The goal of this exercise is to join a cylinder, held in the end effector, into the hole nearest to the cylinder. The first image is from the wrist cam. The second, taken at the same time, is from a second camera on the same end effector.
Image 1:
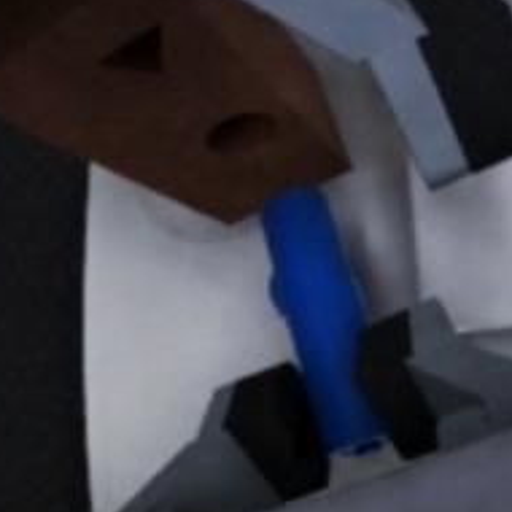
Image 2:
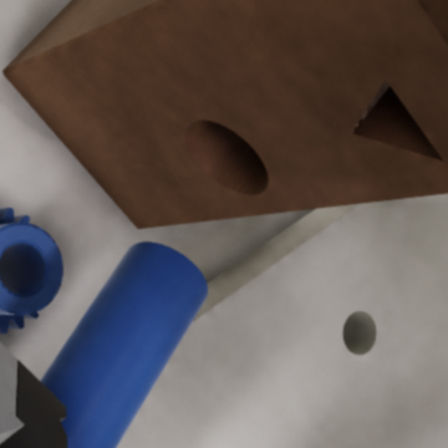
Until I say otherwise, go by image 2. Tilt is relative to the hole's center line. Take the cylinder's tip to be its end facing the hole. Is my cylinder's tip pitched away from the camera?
Yes.
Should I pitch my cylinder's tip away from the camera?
No.
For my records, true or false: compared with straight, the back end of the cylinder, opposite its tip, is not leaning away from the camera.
True
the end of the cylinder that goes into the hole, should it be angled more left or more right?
right
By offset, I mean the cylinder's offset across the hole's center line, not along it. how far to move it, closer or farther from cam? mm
closer, 3.5 mm
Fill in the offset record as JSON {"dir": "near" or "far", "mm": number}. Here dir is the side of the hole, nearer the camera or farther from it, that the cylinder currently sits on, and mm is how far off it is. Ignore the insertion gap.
{"dir": "far", "mm": 3.5}
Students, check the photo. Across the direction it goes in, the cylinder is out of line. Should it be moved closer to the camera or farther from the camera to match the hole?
Closer
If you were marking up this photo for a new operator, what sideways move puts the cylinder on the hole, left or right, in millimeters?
Left, 4.5 mm
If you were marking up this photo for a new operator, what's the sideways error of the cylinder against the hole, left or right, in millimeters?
Right, 4.5 mm
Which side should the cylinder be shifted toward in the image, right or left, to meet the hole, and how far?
Left, 4.5 mm
